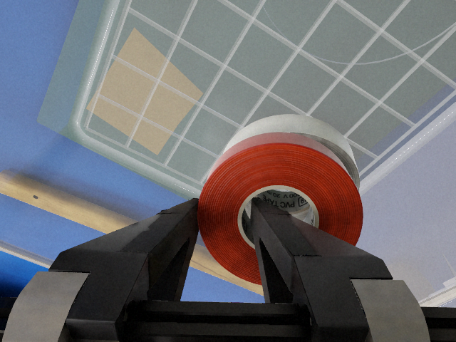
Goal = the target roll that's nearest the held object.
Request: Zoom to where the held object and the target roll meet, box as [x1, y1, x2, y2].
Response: [140, 70, 400, 330]
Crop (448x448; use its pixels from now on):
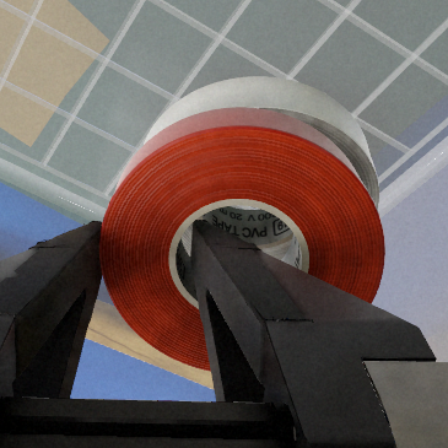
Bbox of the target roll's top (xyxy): [134, 108, 379, 287]
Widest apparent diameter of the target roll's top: 245 px
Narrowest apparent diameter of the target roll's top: 178 px
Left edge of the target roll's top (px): [134, 212]
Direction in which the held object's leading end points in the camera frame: [0.11, -0.37, 0.92]
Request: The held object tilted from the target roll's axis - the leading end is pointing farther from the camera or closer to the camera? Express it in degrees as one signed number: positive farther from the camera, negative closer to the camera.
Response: 18
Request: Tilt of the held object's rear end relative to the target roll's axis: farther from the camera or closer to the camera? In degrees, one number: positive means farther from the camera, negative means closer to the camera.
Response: -18
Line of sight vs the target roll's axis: 43°
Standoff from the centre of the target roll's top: 12.3 mm
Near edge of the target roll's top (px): [250, 106]
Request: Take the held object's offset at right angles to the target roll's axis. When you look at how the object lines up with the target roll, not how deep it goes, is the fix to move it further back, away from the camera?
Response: Yes
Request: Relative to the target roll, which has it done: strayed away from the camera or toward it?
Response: toward
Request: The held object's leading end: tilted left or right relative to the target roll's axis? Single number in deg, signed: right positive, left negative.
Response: -1
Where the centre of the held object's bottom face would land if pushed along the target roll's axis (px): [235, 201]
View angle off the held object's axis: 27°
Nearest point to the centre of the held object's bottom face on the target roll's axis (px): [254, 238]
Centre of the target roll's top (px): [253, 208]
